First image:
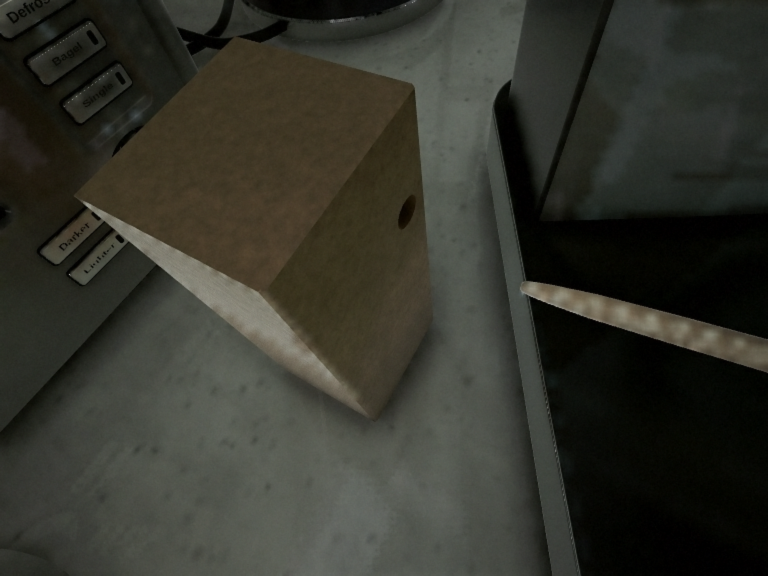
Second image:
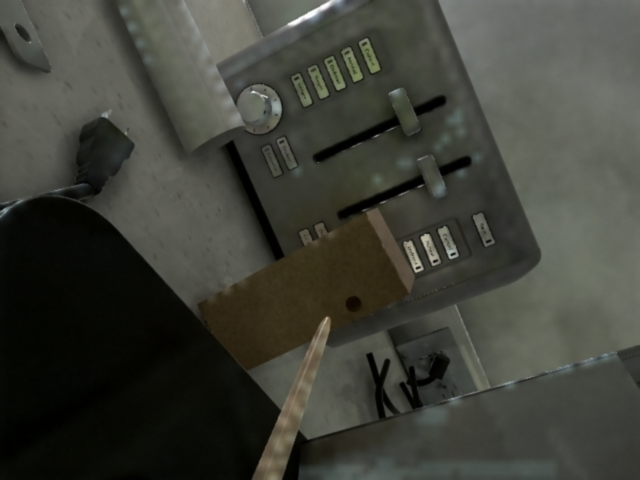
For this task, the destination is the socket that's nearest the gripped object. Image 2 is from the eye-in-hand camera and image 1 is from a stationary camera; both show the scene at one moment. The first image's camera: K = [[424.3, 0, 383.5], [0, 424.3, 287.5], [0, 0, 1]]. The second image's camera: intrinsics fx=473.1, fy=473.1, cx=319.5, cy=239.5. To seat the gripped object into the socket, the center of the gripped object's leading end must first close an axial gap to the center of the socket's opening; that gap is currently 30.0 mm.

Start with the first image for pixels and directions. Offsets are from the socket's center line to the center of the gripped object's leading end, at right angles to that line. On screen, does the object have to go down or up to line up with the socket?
Up

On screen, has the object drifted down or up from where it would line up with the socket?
Down

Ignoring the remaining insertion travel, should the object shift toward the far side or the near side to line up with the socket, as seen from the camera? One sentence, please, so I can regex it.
It should shift toward the near side.

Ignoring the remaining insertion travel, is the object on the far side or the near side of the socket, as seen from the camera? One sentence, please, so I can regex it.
It is on the far side.

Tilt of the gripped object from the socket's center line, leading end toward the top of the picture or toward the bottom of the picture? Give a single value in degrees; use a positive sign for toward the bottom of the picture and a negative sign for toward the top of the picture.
7

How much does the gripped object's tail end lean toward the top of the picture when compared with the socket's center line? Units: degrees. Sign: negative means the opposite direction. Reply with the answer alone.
7

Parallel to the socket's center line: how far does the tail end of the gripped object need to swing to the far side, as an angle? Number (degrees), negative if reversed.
2

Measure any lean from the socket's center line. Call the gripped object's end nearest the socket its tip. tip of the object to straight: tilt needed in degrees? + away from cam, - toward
-2°
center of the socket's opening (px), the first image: (407, 212)
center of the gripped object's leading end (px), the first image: (521, 285)
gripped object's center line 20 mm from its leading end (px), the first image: (620, 314)
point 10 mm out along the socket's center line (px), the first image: (445, 227)
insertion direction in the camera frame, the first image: [-0.86, -0.39, 0.33]
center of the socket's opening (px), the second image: (353, 304)
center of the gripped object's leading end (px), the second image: (327, 318)
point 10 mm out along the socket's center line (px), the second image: (349, 309)
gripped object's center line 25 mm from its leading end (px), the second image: (320, 337)
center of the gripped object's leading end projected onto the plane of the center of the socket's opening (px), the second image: (341, 302)
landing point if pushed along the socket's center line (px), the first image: (401, 237)

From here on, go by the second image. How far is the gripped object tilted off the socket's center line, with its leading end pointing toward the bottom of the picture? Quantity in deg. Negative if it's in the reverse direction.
-1

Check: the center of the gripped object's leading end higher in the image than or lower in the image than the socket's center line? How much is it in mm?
1 mm higher
